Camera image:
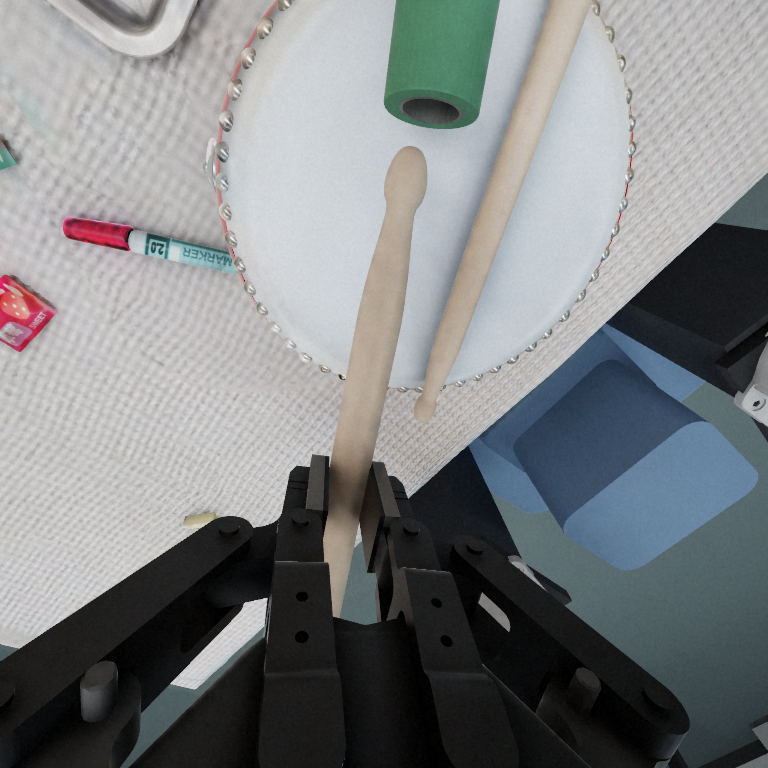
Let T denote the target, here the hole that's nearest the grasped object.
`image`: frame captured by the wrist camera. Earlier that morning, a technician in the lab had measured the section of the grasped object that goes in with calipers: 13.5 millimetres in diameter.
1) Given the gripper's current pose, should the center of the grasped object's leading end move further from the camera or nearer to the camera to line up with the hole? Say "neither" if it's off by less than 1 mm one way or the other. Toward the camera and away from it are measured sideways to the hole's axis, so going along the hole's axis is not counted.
Further
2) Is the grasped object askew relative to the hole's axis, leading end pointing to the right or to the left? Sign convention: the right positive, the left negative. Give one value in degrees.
3
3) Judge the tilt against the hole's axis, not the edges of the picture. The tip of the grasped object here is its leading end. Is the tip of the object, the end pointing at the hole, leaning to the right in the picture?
Yes
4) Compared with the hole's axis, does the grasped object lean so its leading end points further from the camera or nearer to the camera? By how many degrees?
1 deg further
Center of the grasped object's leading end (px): (412, 147)
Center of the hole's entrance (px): (430, 111)
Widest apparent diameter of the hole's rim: 57 px
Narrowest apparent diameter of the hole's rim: 23 px
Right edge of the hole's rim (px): (459, 115)
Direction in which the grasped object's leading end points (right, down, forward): [0.19, -0.95, -0.26]
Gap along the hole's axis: 13.1 mm
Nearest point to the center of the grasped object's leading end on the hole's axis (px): (423, 156)
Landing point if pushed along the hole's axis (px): (420, 98)
